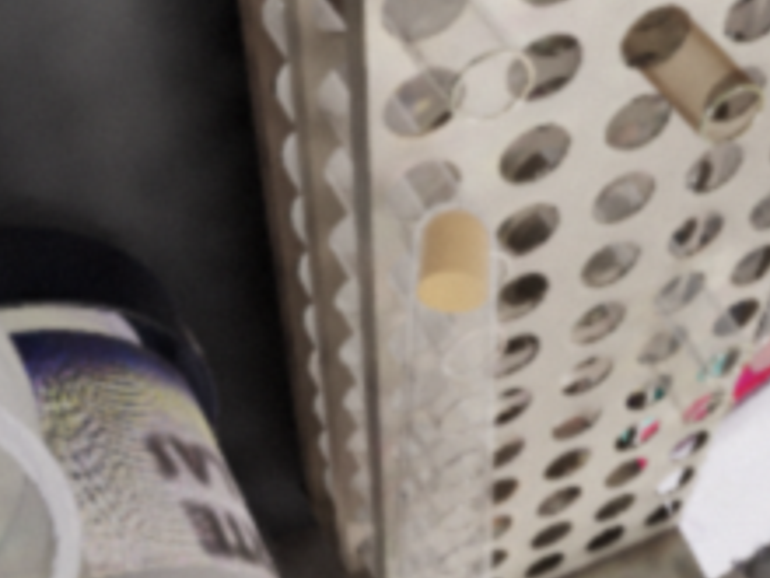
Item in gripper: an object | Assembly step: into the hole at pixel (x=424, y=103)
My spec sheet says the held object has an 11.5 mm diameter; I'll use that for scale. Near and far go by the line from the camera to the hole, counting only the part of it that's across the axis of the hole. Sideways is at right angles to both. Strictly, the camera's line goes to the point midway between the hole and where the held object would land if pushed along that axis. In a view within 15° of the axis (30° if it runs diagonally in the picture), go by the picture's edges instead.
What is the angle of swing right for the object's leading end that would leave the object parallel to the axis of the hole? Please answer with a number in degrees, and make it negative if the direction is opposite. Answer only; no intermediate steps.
-27
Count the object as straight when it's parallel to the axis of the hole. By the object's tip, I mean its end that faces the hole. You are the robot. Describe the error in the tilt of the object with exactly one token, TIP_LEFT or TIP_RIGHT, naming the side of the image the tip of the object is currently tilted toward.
TIP_RIGHT
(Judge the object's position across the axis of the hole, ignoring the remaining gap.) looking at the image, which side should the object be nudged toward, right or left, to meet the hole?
right
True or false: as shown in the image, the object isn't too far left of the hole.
False
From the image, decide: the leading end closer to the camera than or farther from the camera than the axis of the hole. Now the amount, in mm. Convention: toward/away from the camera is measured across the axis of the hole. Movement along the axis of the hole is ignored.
5 mm farther
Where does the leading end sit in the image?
[455, 210]
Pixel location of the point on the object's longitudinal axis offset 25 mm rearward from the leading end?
[449, 363]
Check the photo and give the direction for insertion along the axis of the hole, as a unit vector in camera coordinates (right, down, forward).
[-0.44, -0.81, 0.39]
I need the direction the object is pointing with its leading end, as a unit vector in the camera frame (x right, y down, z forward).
[0.04, -0.92, 0.38]
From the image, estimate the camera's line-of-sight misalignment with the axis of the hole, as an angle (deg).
49
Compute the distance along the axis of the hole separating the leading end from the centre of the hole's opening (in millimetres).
15
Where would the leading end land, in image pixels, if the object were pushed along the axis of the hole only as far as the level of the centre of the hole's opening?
[409, 140]
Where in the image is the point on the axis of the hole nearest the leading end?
[473, 172]
